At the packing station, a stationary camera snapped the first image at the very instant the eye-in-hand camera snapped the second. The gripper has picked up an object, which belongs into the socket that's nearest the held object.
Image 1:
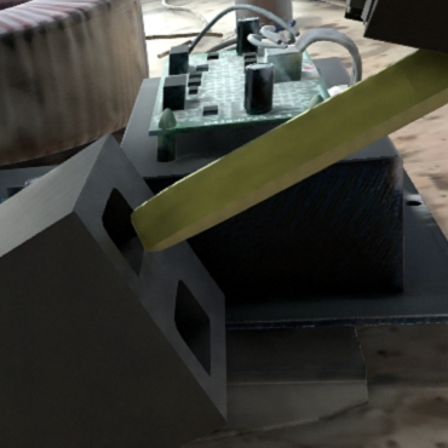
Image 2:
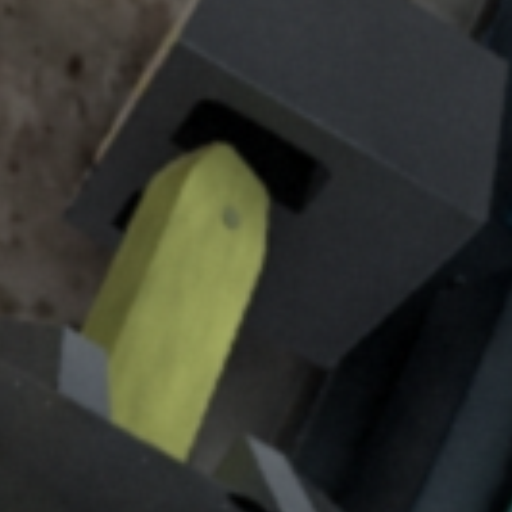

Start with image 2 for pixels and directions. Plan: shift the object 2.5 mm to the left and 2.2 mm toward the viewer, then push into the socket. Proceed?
Not yet. That move goes the wrong way. Swing the object's tail end 3° toward the viewer, pivoting on its leading end. Twist it 25° anticlockwise, as seen from its tail end. Move the object 2.5 mm to the right and 2.2 mm toward the viewer. Then slide it straight in.
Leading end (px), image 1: (143, 233)
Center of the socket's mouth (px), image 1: (125, 227)
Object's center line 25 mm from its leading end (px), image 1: (251, 176)
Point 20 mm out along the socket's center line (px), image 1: (206, 178)
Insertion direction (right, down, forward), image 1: [-0.79, 0.50, 0.37]
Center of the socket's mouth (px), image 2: (252, 155)
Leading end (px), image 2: (230, 169)
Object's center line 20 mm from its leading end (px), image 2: (193, 254)
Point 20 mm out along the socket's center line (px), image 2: (220, 235)
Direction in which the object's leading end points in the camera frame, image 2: [0.29, -0.57, 0.77]
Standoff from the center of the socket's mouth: 2.9 mm
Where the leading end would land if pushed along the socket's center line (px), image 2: (235, 159)
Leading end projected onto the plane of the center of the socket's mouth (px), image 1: (131, 240)
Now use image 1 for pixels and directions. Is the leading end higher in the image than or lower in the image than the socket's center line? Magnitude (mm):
3.1 mm lower
